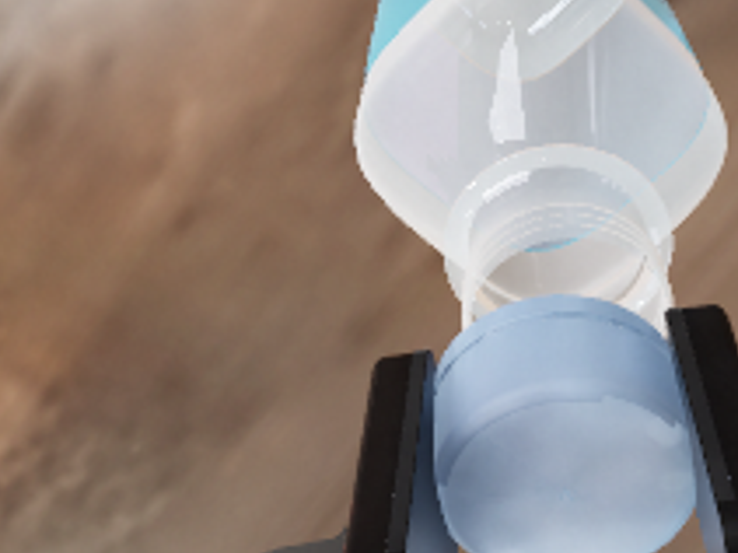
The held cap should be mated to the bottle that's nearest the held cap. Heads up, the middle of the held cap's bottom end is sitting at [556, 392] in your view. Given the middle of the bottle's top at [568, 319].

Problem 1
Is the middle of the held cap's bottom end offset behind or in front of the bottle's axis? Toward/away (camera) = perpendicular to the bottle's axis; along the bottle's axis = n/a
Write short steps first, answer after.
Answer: Leading end at [556, 392], bottle at [568, 319]
Gap along the axis ≈ 6.0 mm
Pushed straight on, it lands at [552, 360]
Its miss has a component of 38.1 px away from the viewer
Scale that way ≈ 6.33 px/mm
Offset = 38.1 / 6.33 = 6.0 mm
Answer: Behind
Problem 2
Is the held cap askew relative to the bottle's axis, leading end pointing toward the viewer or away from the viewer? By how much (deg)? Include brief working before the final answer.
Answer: If it were straight, the held cap would be seen about 41° from end-on
It's seen about 43° from end-on
Its back end leans 43 - 41 = 2° away from the viewer, so its leading end points toward the viewer
Answer: 2° toward
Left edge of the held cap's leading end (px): [433, 407]
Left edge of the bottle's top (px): [463, 333]
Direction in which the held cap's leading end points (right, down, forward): [-0.03, -0.44, 0.90]
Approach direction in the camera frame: [-0.03, -0.41, 0.91]
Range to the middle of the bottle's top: 14.0 cm
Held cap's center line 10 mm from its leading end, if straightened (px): [563, 451]
